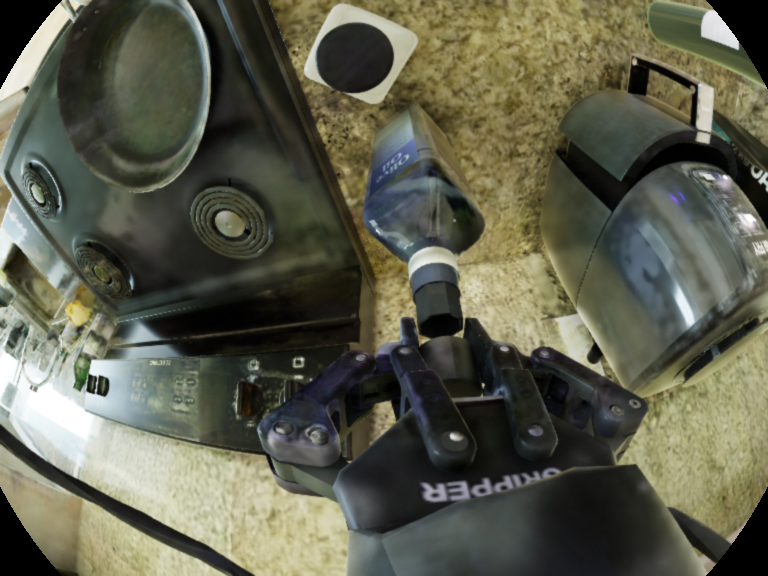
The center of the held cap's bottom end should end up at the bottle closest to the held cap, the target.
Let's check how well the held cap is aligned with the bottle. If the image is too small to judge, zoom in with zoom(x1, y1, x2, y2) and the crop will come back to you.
zoom(370, 290, 520, 440)
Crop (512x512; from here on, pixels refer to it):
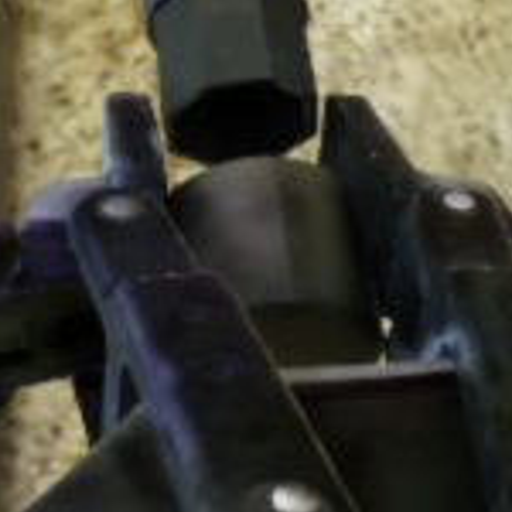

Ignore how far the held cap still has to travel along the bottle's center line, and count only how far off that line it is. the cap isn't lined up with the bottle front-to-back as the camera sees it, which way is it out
back, away from the camera

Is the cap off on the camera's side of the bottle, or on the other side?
the other side

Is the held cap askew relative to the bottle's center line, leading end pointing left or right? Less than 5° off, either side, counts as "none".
none

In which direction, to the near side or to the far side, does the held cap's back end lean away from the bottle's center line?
Near side
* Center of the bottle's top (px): [241, 126]
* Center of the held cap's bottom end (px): [253, 226]
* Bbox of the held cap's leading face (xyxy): [149, 154, 356, 287]
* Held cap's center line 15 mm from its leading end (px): [264, 306]
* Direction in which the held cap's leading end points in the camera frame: [0.03, -0.61, 0.79]
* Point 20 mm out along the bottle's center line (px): [254, 236]

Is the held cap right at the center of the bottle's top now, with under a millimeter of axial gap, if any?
No
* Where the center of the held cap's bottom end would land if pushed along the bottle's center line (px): [242, 134]
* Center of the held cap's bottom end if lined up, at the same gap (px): [252, 219]
